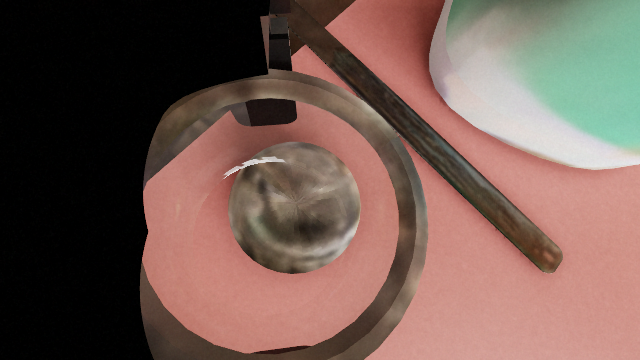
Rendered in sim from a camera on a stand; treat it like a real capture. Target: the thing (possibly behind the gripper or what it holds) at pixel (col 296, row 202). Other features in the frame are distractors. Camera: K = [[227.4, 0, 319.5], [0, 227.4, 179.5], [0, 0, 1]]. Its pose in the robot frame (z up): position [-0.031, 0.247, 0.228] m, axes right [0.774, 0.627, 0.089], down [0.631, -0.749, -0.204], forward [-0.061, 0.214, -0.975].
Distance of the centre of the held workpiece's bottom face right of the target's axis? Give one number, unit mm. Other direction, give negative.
-9.6

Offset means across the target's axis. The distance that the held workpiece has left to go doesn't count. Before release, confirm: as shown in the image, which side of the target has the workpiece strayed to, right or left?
Left

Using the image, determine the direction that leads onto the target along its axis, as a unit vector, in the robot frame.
[0.00, 0.00, -1.00]

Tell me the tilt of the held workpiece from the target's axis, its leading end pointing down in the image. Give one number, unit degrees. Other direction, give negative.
6.8

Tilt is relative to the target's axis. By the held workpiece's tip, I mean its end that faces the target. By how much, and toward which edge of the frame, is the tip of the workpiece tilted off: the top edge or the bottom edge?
6.8° toward the bottom edge

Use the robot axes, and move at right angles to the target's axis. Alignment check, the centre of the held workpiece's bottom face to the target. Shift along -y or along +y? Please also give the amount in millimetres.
16.9 mm +y

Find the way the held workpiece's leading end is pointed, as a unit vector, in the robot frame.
[-0.03, -0.18, -0.98]

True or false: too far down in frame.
True

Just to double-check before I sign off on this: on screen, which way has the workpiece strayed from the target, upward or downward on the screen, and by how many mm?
Downward, 14.0 mm

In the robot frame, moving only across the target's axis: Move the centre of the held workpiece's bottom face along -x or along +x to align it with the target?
-x
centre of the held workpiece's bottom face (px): [274, 230]
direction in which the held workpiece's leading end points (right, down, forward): [-0.23, 0.31, 0.92]

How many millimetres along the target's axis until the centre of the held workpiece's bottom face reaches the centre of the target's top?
Can't tell exactly from nearly end-on: probably 0 to 9 mm. A look from the side would settle it.
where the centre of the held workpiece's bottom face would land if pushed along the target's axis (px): [276, 230]
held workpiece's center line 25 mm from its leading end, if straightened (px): [267, 231]
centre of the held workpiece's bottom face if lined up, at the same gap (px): [296, 200]
